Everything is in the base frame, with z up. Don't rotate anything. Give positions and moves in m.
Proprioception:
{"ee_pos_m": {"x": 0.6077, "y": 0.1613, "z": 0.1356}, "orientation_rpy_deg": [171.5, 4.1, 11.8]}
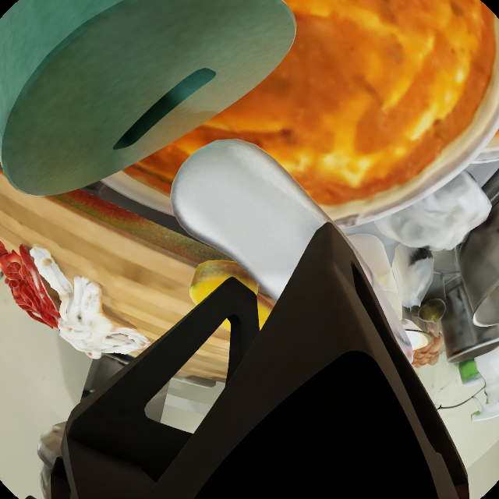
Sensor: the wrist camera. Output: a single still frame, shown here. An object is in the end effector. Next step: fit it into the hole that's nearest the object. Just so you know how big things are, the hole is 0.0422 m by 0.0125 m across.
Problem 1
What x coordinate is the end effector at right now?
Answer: 0.6077 m
